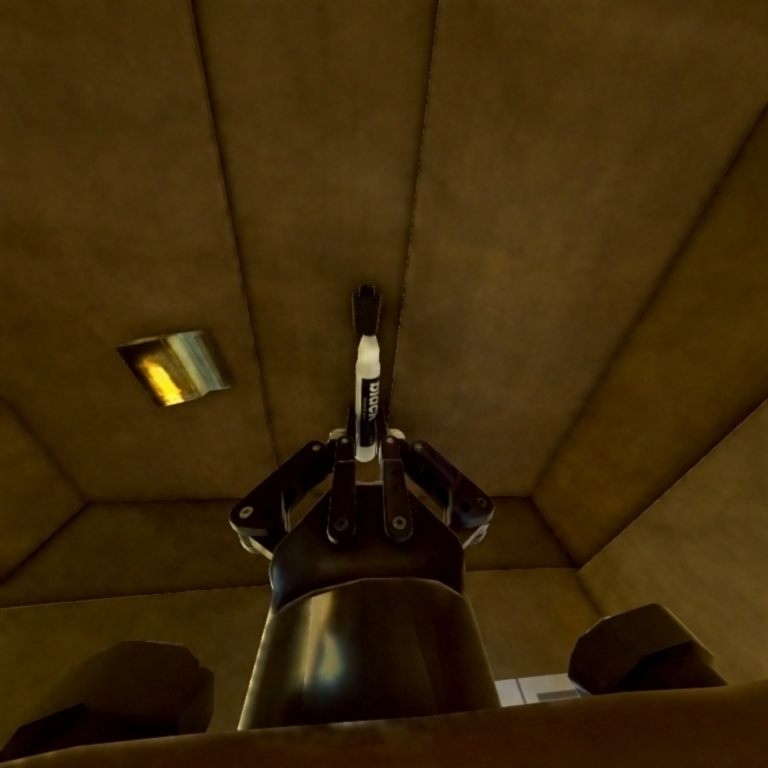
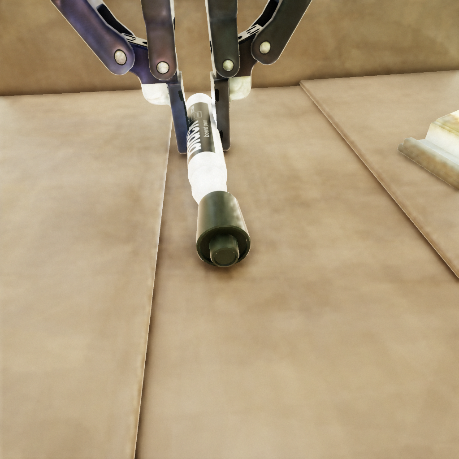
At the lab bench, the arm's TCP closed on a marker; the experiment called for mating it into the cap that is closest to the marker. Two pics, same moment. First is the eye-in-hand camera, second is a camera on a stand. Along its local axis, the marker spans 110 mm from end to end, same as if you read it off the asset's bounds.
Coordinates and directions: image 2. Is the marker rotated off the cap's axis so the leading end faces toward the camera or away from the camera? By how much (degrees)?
0°
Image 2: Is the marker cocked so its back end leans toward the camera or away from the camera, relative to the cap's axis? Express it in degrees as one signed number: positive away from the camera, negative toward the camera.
0
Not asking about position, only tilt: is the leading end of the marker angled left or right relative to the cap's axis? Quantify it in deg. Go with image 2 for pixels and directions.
0°
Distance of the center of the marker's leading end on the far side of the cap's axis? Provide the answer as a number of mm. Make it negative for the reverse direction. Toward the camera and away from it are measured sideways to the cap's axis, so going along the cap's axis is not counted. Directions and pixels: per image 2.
0.2
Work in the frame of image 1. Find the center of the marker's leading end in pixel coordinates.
[369, 334]
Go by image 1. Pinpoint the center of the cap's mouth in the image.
[365, 331]
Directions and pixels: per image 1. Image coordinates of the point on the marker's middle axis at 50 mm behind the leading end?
[366, 398]
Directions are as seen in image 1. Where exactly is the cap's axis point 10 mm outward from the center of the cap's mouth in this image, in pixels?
[364, 345]
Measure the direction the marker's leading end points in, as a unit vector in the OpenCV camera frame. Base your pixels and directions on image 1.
[0.07, -0.87, -0.48]
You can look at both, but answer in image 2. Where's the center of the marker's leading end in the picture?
[211, 205]
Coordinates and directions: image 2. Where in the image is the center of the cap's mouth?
[218, 207]
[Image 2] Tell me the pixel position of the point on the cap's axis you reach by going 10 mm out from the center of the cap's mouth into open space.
[216, 193]
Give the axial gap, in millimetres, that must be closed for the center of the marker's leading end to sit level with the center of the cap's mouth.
2.4 mm
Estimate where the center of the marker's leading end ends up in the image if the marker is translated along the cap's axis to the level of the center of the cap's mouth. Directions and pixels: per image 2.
[211, 208]
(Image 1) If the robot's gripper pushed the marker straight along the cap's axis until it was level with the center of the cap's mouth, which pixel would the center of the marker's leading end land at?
[369, 331]
